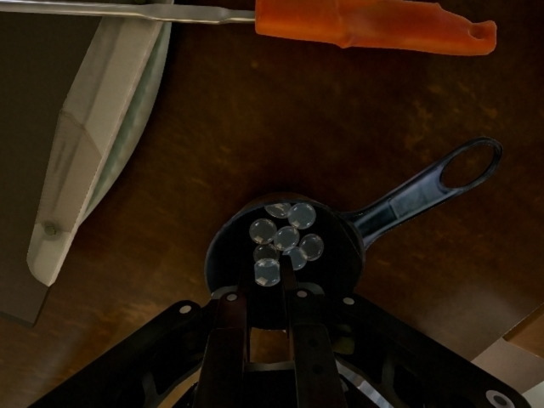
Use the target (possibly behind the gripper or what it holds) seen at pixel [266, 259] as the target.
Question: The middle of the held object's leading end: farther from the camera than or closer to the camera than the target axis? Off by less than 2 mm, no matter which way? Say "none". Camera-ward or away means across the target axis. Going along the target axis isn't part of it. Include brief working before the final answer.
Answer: Leading end at [267, 268], target at [266, 259]
Gap along the axis ≈ 16.8 mm
Pushed straight on, it lands at [266, 253]
Its miss has a component of 5.9 px closer to the camera
Scale that way ≈ 1.22 px/mm
Offset = 5.9 / 1.22 = 4.8 mm
So: Closer
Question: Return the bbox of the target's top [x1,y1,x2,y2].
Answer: [258, 252, 274, 266]
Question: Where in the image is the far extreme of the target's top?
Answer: [267, 266]
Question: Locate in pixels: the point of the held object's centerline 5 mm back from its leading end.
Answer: [267, 274]
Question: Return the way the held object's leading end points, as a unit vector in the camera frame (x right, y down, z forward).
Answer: [-0.03, -0.36, 0.93]
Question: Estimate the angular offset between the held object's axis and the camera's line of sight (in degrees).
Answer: 36
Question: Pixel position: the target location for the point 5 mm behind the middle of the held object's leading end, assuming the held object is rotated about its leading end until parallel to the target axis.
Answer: [267, 274]
